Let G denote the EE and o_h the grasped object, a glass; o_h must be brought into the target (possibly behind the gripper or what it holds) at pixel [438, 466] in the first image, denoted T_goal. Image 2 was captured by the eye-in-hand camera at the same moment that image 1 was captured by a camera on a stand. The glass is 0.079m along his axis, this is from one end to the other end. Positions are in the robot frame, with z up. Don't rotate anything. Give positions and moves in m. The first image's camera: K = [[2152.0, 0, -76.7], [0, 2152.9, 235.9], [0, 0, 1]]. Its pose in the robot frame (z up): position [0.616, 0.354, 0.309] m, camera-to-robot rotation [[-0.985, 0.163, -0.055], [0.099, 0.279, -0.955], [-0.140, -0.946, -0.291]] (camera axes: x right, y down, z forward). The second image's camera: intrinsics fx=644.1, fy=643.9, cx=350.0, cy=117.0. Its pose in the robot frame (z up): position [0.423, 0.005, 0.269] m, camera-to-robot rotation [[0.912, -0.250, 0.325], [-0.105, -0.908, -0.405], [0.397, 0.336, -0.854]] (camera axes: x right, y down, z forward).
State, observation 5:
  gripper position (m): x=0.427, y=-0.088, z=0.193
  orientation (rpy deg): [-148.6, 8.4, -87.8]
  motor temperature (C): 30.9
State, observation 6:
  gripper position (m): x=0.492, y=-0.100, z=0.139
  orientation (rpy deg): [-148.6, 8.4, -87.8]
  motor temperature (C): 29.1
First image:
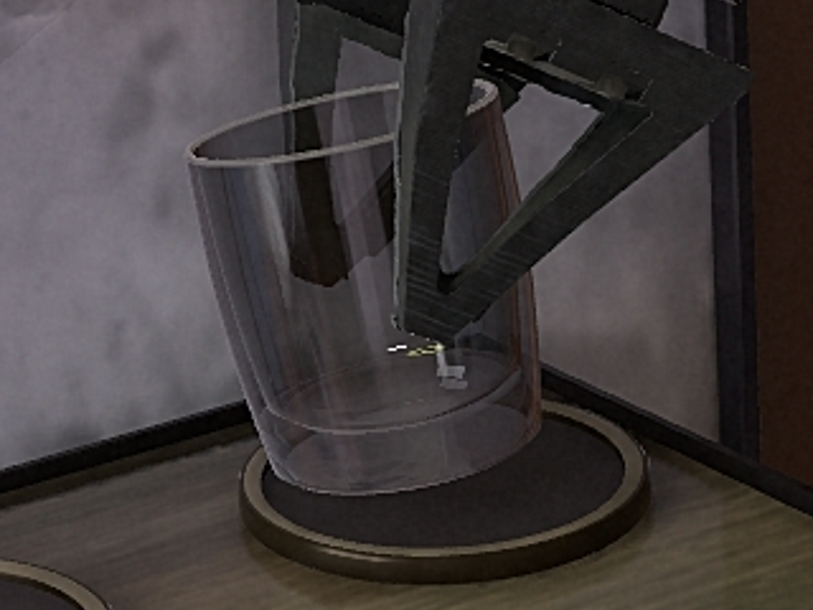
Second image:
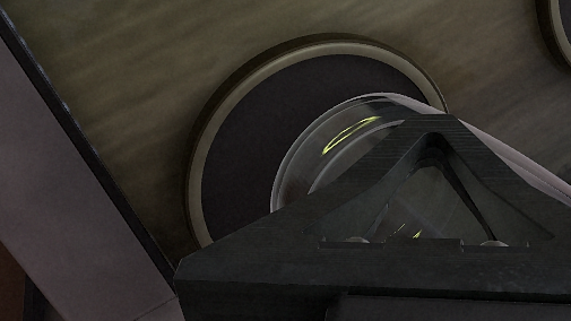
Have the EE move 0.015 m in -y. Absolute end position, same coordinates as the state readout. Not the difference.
x=0.492, y=-0.115, z=0.139
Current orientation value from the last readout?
[-148.6, 8.4, -87.8]
